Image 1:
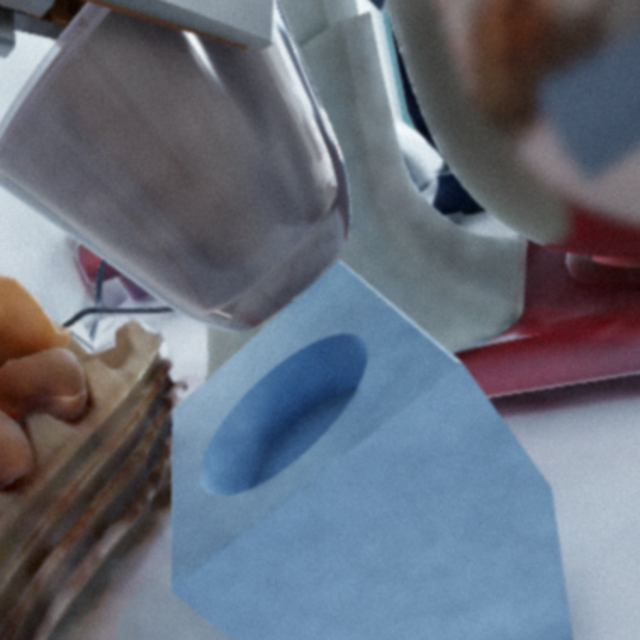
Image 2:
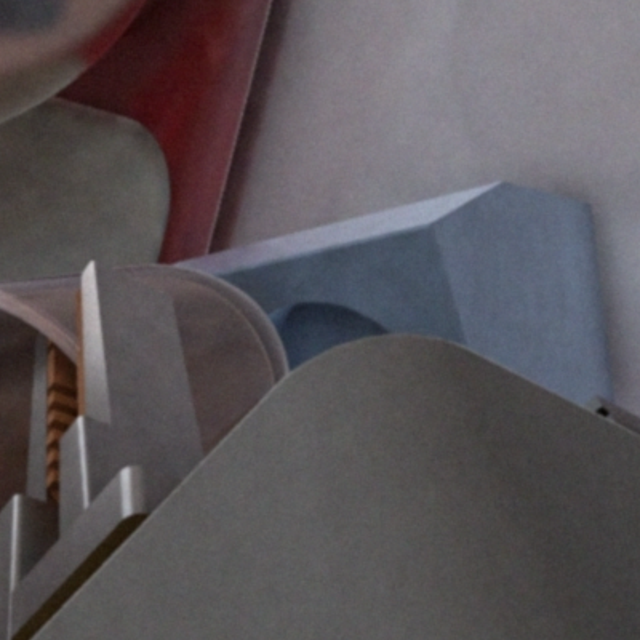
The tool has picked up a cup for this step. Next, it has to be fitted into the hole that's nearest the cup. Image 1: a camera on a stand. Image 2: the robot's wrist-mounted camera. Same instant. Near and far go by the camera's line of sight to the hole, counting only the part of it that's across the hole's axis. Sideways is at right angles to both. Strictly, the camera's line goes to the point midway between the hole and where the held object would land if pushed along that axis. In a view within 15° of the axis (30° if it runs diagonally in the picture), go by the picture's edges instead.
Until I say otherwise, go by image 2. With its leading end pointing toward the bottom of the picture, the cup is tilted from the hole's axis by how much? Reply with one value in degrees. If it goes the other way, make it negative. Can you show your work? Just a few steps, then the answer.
Leading end at (216, 359)
50 mm back along its center line: (57, 451)
If it were straight, that would be at (59, 453)
The difference has a component of 2.2 px toward the top of the picture
At about 5.35 px/mm, that's 2.2 / 5.35 = 0.4 mm
Its back end leans asin(0.4 / 50) = 0° that way
Answer: 0
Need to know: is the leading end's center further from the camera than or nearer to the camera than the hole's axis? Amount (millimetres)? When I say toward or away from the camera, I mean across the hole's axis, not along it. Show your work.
Image 2: leading end at (216, 359), hole at (332, 413)
Image 1: leading end at (287, 276), hole at (277, 412)
Let g be the gap along the axis, d the offset away from image 2's camera, and s the offset downward in image 2
s ≈ -25.1 mm
In image 2 it looks 12.9 mm out along the axis: 0.64 g + 0.77 d + 0.06 s = 12.9
In image 1 it looks 22.6 mm out along the axis: 0.92 g + 0.38 d - 0.08 s = 22.6
Solving: g = 22.3 mm, d = 0.2 mm
Answer: Further, 0.2 mm
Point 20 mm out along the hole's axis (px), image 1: (226, 358)
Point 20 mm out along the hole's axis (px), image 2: (287, 448)
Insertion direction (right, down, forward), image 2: [0.59, -0.35, 0.73]
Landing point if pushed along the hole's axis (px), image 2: (271, 327)
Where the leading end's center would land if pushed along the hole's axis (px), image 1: (339, 341)
